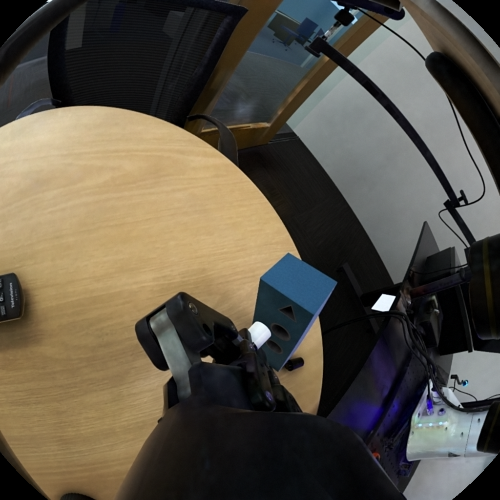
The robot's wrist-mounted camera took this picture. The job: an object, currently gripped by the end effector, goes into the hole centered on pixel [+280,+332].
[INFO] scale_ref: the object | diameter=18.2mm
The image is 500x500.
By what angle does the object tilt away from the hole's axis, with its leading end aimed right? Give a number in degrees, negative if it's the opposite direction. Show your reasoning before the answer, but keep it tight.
Leading end at (263, 329)
10 mm back along its center line: (255, 336)
If it were straight, that would be at (255, 336)
The difference has a component of 0.0 px right
At about 1.16 px/mm, that's 0.0 / 1.16 = 0.0 mm
Its tail end leans asin(0.0 / 10) = 0° that way
Answer: 0

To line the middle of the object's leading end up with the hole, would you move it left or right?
Right

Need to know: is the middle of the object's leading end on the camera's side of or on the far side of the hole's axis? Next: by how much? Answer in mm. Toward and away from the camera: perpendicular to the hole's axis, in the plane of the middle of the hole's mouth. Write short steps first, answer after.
Leading end at (263, 329), hole at (280, 332)
Gap along the axis ≈ 12.6 mm
Pushed straight in, it lands at (271, 319)
Its miss has a component of 3.7 px towards the camera
Scale that way ≈ 0.51 px/mm
Offset = 3.7 / 0.51 = 7.3 mm
Answer: Camera's side, 7.3 mm

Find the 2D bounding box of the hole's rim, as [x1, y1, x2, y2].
[271, 324, 289, 339]

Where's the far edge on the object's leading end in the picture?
(260, 332)

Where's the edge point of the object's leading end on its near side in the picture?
(265, 325)

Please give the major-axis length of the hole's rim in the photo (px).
21 px

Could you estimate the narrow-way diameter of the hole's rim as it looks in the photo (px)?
10 px

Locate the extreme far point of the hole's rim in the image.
(276, 335)

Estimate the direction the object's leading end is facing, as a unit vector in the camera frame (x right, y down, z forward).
[0.66, -0.49, 0.58]

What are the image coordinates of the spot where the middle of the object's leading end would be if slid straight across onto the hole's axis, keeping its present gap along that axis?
(271, 341)
